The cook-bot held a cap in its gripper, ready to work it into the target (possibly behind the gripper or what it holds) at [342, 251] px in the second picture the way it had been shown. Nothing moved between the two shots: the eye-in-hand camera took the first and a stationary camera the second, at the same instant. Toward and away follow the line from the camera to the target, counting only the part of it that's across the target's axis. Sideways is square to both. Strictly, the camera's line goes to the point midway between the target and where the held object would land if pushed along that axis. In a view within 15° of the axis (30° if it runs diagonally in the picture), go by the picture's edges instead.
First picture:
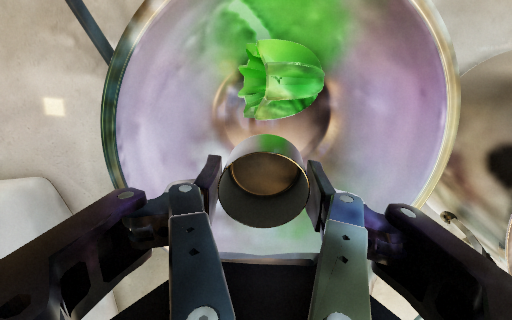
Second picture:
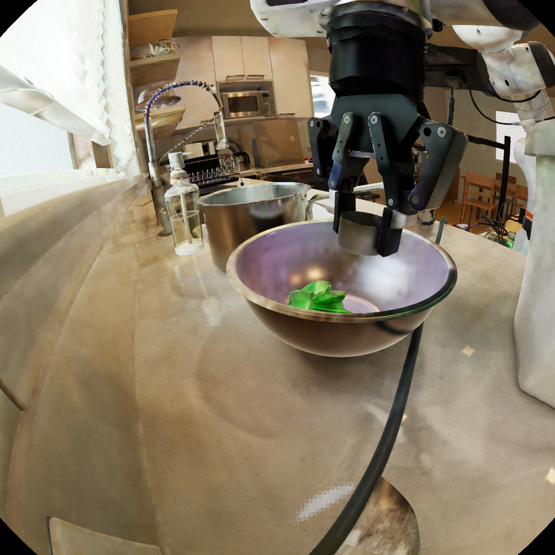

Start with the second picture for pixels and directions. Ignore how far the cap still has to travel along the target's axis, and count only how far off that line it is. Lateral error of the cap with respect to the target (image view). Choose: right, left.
Right
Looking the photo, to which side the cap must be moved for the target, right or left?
Left
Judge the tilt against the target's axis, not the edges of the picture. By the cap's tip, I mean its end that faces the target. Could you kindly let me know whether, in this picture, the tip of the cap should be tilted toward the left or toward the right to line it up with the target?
The tip should be tilted toward the right.
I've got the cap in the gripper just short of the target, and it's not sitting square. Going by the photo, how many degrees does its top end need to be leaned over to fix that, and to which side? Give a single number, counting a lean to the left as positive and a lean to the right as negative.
8°
